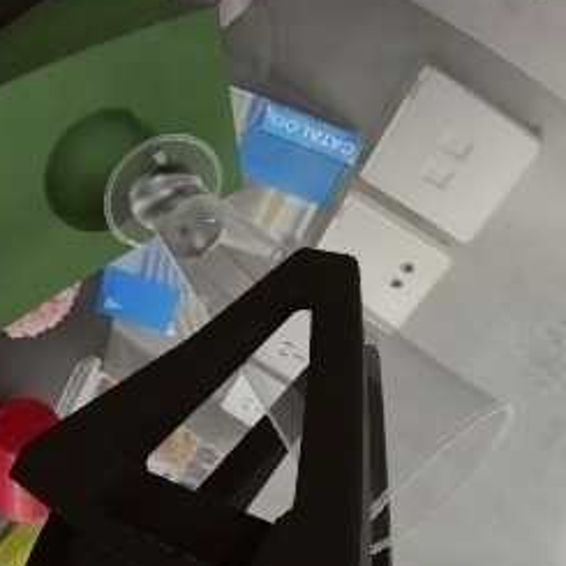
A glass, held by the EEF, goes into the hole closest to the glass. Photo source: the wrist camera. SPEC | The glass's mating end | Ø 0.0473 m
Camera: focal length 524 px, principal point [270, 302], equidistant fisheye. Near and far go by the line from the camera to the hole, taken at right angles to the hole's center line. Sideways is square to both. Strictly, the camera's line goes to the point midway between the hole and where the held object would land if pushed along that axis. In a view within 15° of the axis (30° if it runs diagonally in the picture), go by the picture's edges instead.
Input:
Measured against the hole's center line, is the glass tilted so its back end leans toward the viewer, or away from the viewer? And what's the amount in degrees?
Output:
4 degrees toward

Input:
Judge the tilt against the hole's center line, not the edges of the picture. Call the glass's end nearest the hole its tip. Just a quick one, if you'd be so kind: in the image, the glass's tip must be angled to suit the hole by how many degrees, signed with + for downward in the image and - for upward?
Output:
+8°

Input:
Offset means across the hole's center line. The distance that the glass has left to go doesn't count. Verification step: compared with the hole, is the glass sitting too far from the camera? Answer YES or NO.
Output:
YES

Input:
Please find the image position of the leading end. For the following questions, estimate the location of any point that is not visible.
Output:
[164, 193]

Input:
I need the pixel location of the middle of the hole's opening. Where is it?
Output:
[106, 171]

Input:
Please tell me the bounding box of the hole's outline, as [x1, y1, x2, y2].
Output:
[44, 107, 162, 232]

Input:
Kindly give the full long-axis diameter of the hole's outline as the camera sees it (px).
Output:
132

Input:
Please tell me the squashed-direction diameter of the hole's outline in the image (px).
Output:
109

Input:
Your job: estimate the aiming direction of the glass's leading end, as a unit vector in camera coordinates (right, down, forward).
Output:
[-0.54, -0.58, 0.61]

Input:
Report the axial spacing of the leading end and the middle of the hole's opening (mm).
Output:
18

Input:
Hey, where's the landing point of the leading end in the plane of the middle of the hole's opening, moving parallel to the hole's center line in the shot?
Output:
[141, 177]

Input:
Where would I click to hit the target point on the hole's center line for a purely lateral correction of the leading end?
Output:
[127, 187]
